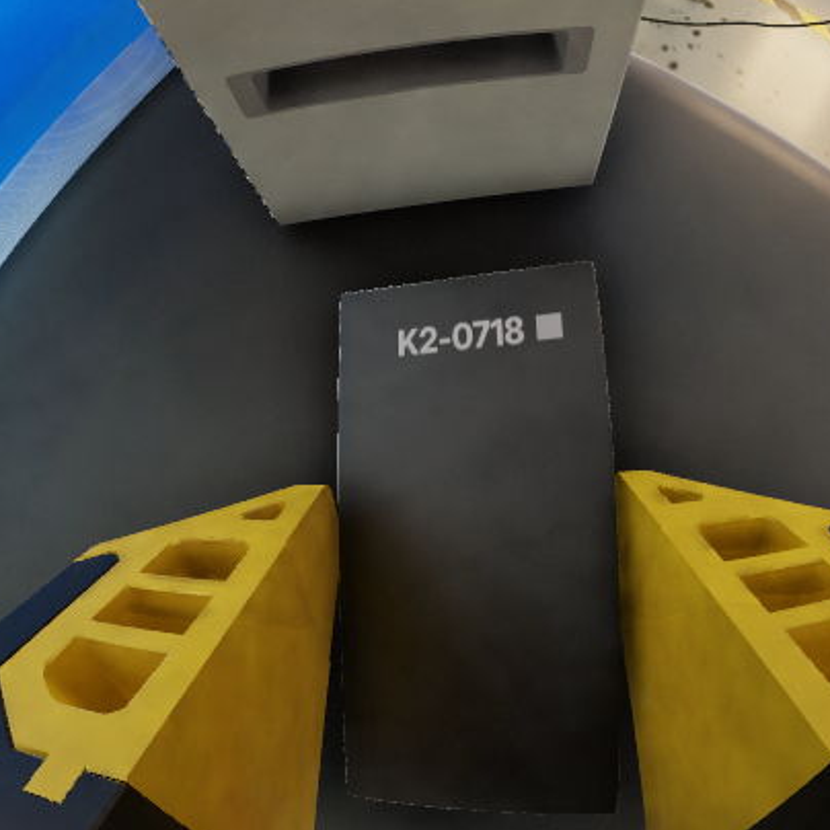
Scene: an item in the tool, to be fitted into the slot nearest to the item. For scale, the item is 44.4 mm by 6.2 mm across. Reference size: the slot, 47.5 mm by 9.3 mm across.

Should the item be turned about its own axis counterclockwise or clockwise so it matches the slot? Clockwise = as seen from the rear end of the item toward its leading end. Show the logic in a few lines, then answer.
Across its leading end, its midline runs from (346, 298) to (593, 265)
Matched to the slot, that would run from (337, 289) to (592, 276)
So it's rolled about 13° counterclockwise
Answer: Clockwise
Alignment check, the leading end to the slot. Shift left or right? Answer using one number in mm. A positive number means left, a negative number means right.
3.7
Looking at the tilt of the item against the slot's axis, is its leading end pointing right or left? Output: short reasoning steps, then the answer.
Leading end at (464, 282)
50 mm back along its center line: (475, 583)
If it were straight, that would be at (503, 581)
The difference has a component of 27.3 px left
At about 6.43 px/mm, that's 27.3 / 6.43 = 4.2 mm
Its rear end leans asin(4.2 / 50) = 5° that way, so its leading end points right
Answer: Right
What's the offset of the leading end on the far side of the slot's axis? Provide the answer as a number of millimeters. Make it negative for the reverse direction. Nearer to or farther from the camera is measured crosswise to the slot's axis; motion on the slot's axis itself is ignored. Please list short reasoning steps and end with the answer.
Leading end at (464, 282), slot at (411, 67)
Gap along the axis ≈ 24.7 mm
Pushed straight in, it lands at (447, 162)
Its miss has a component of 97.8 px to the far side
Scale that way ≈ 3.52 px/mm
Offset = 97.8 / 3.52 = 27.8 mm
Answer: 27.8
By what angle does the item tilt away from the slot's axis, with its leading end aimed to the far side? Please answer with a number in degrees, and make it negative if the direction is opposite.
0
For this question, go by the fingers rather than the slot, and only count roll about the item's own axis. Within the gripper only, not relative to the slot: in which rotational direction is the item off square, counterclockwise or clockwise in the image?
Counterclockwise
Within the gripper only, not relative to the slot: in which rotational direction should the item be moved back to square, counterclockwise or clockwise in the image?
Clockwise
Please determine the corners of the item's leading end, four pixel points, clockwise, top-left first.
(339, 292), (592, 258), (594, 272), (353, 303)
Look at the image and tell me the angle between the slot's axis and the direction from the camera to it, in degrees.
48
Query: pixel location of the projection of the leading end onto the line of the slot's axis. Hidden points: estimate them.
(429, 207)
